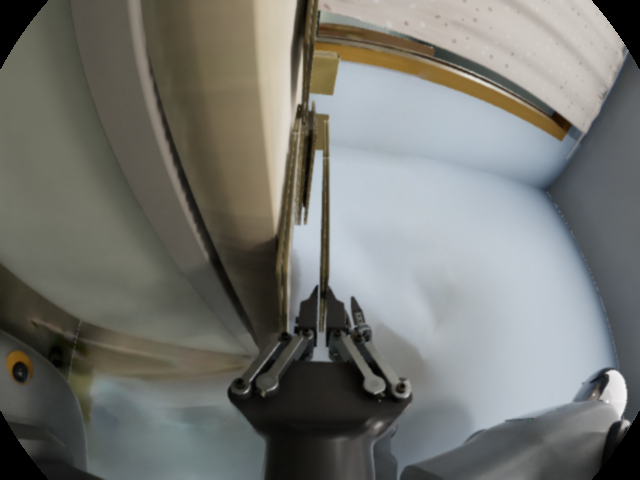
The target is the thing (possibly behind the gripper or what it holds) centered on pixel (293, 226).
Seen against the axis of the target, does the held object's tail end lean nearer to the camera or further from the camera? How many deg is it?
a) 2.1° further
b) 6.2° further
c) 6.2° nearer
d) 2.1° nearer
c
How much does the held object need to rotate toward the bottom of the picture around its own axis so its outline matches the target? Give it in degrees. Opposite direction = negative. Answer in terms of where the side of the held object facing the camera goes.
-6.7
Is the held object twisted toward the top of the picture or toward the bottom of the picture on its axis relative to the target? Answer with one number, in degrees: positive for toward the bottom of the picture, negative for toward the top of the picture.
6.7
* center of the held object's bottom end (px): [321, 228]
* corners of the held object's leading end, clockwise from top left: [323, 120], [321, 210], [318, 332], [319, 273]
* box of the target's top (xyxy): [287, 103, 302, 362]
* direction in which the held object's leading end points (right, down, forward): [-1.00, -0.02, 0.01]
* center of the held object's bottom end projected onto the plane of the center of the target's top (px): [293, 226]
